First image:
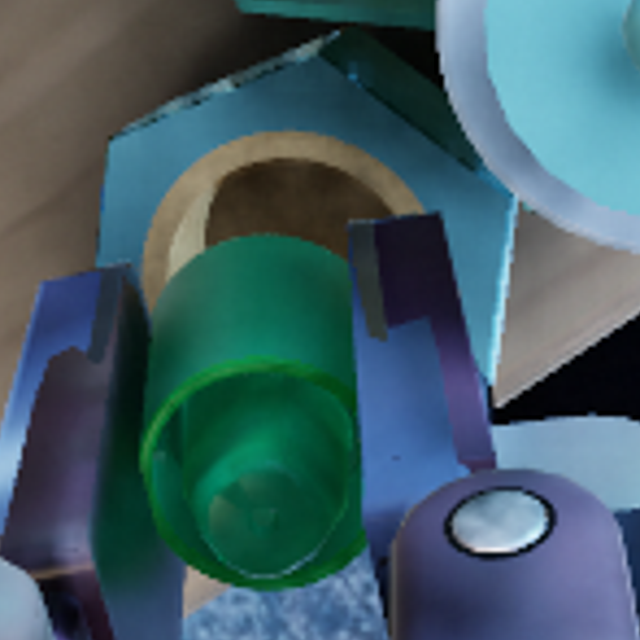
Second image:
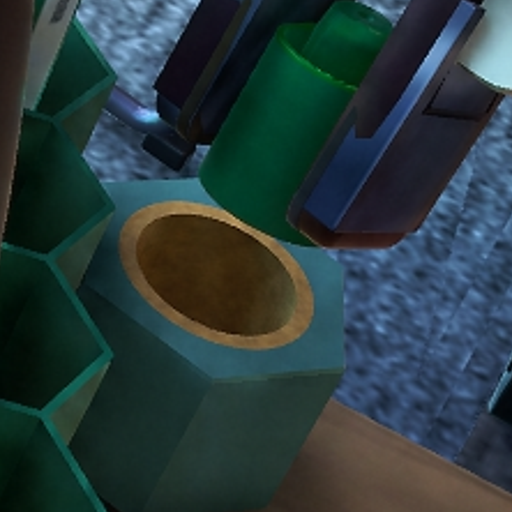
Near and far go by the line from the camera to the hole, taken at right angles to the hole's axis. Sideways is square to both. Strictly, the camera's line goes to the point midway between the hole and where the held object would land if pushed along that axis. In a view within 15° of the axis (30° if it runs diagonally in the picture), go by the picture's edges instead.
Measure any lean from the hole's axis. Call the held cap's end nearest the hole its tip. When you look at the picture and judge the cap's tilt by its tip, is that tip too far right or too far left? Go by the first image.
The tip is too far left.
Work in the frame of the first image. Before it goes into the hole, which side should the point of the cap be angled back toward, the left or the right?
It should be angled back toward the right.
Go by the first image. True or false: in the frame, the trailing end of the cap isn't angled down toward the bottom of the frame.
False
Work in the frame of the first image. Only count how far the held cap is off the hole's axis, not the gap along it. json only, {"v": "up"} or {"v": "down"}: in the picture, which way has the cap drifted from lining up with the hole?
{"v": "down"}
